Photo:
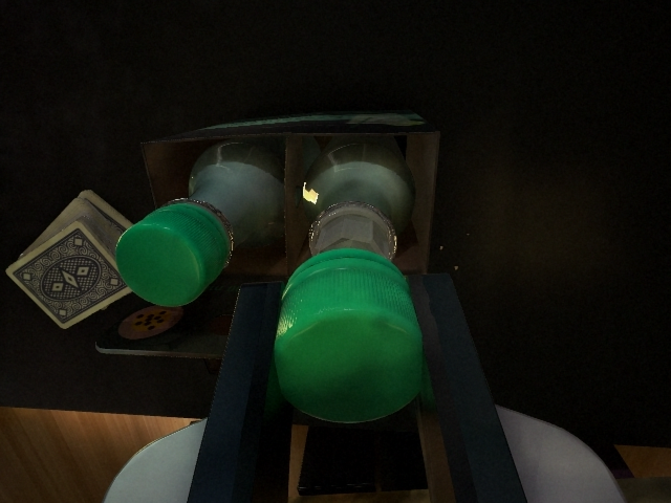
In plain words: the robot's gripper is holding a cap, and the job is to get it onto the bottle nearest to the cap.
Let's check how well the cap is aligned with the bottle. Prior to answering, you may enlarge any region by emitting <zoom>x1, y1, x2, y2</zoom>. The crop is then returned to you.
<zoom>240, 150, 530, 440</zoom>
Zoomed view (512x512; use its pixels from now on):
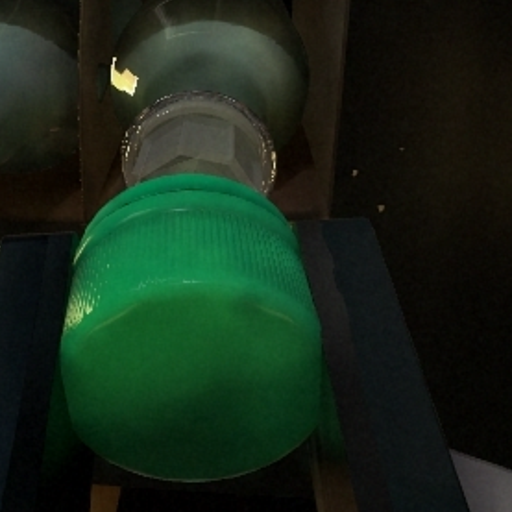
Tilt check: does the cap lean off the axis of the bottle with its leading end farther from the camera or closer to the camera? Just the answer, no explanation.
closer
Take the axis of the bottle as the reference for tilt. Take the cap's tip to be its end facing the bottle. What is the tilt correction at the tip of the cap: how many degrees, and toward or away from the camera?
4° away from the camera
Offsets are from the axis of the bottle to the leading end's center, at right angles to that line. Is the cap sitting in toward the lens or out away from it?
in
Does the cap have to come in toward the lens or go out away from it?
out
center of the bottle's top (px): (192,211)
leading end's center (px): (188,270)
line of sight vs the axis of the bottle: 27°
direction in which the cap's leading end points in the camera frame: [-0.01, -0.49, 0.87]
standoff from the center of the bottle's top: 22.9 mm
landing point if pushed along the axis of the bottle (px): (197,185)
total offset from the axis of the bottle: 4.3 mm
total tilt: 7°
